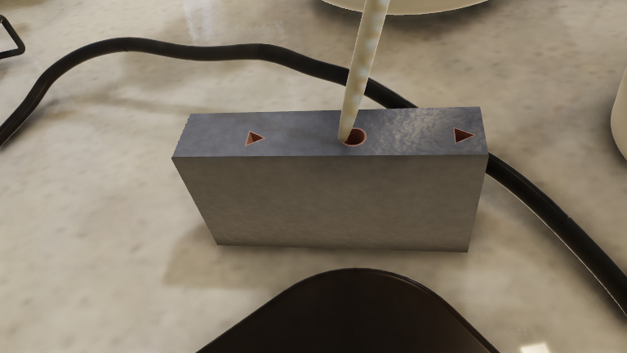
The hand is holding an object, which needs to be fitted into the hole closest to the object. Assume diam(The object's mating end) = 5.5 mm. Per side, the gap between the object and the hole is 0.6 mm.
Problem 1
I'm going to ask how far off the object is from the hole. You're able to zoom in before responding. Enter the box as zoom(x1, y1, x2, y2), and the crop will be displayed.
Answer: zoom(280, 50, 390, 160)
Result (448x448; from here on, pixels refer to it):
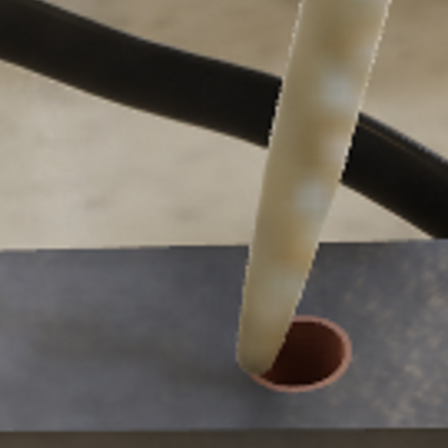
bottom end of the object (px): [252, 369]
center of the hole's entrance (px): [297, 353]
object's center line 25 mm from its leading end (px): [335, 37]
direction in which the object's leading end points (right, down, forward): [-0.17, 0.79, 0.58]
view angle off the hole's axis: 46 deg

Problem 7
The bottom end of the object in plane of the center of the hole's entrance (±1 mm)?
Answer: yes
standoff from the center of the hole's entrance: 0.9 mm
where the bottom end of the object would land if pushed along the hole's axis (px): [253, 378]

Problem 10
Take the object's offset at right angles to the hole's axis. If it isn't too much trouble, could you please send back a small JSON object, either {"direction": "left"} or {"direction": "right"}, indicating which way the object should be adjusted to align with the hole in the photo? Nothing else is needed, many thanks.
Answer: {"direction": "right"}

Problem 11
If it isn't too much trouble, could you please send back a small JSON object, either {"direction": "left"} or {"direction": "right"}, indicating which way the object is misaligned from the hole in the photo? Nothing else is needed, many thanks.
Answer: {"direction": "left"}

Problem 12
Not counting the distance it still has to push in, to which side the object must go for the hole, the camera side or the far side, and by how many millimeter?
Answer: To the far side, 2.1 mm.

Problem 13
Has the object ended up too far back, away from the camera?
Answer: No

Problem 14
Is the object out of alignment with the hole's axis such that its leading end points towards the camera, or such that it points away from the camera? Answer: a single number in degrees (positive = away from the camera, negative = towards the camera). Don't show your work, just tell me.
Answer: -12

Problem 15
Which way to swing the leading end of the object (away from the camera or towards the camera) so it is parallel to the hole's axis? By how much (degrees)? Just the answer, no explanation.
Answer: away, 12 deg

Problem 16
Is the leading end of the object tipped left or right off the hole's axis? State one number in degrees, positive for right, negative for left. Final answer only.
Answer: -18
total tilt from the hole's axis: 21 deg
